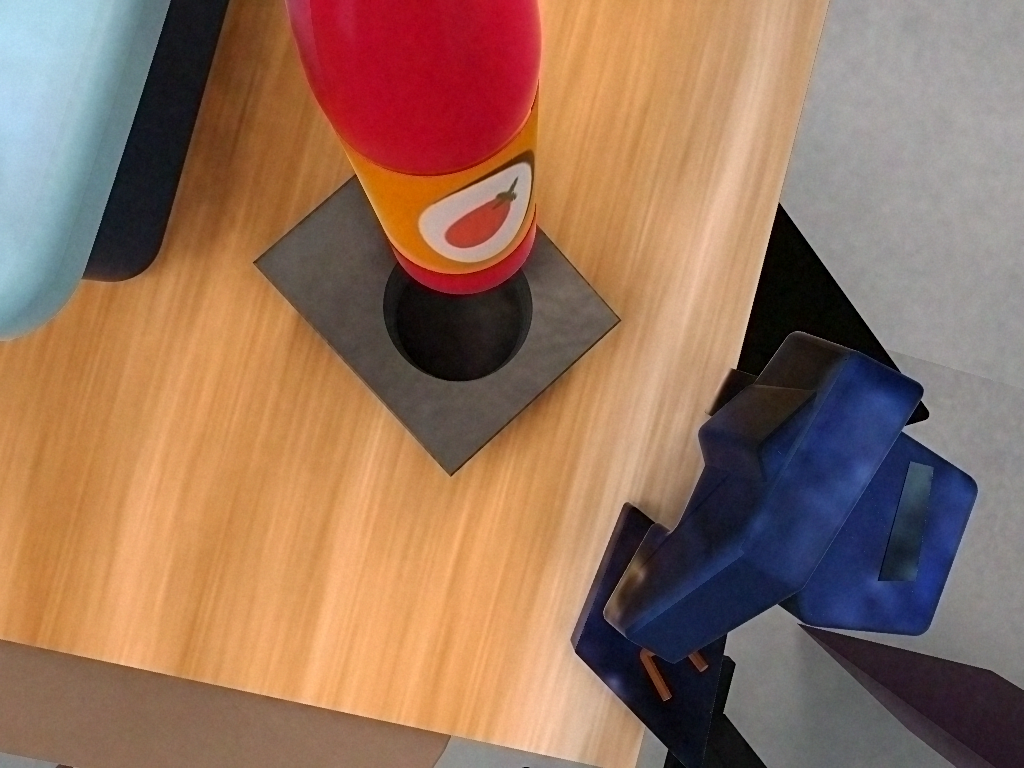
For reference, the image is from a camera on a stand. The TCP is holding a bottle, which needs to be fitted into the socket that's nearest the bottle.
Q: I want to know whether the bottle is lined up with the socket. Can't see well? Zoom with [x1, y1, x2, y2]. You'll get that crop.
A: [260, 0, 780, 520]
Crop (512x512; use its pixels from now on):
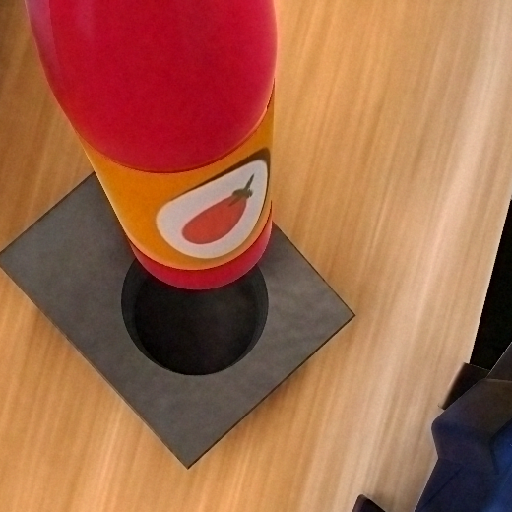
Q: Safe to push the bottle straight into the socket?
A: No. Tilt the bottle's top 6° right and 13° down in the image, pivoting on its bottom. Move the bottle 16.4 mm down in the image. Then guide it straight in.
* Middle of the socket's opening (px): x=195, y=302
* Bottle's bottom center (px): x=200, y=225
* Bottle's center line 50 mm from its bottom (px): x=165, y=62
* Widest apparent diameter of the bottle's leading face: 142 px
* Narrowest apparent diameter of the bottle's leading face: 129 px
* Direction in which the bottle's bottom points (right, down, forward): [0.02, 0.22, 0.98]
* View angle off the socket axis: 7°
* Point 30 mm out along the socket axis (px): x=195, y=283
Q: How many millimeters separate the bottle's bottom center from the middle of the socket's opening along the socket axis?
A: Hard to tell from nearly end-on: probably 2 to 17 mm. A look from the side would settle it.
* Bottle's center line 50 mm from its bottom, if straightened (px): x=201, y=137
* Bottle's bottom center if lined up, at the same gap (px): x=195, y=296
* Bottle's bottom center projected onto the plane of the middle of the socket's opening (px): x=200, y=236
